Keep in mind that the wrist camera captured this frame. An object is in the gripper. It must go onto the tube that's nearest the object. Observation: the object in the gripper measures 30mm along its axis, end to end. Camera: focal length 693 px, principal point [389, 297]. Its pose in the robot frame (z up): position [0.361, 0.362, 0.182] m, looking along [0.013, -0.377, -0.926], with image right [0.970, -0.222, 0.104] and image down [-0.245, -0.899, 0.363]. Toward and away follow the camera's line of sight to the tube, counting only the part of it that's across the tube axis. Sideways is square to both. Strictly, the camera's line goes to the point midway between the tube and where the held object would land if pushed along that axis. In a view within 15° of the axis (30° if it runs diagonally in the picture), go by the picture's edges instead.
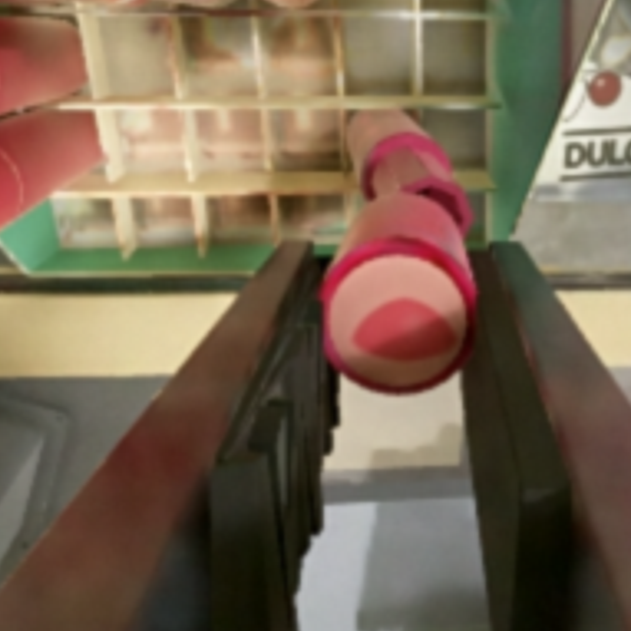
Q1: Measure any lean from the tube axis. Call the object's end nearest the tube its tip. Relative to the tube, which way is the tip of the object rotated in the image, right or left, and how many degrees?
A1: Right, 5 degrees
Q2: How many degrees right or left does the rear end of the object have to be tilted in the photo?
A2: 5° right.
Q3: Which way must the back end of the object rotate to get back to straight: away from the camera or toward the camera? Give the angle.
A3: Away from the camera, 7°
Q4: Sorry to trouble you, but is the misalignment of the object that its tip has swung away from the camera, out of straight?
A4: Yes
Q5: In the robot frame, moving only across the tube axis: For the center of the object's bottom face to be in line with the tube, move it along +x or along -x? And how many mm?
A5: 5.3 mm +x
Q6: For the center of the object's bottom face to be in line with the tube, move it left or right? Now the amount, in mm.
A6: 5.7 mm right
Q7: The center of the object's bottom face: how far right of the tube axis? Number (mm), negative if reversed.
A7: -5.7
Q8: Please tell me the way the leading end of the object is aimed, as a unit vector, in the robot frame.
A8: [0.12, -0.10, -0.99]
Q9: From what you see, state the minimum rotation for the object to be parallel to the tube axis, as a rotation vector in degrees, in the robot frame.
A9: [6, 7, 0]
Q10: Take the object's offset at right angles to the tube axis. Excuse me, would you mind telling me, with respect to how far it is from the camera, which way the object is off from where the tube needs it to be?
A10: Too far from the camera
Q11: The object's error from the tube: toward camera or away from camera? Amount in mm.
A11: Away from camera, 1.2 mm.
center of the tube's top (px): [430, 219]
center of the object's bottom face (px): [402, 252]
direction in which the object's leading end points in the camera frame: [0.03, -0.29, 0.96]
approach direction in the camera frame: [-0.10, -0.36, 0.93]
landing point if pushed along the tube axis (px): [398, 243]
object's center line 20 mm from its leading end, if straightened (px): [423, 305]
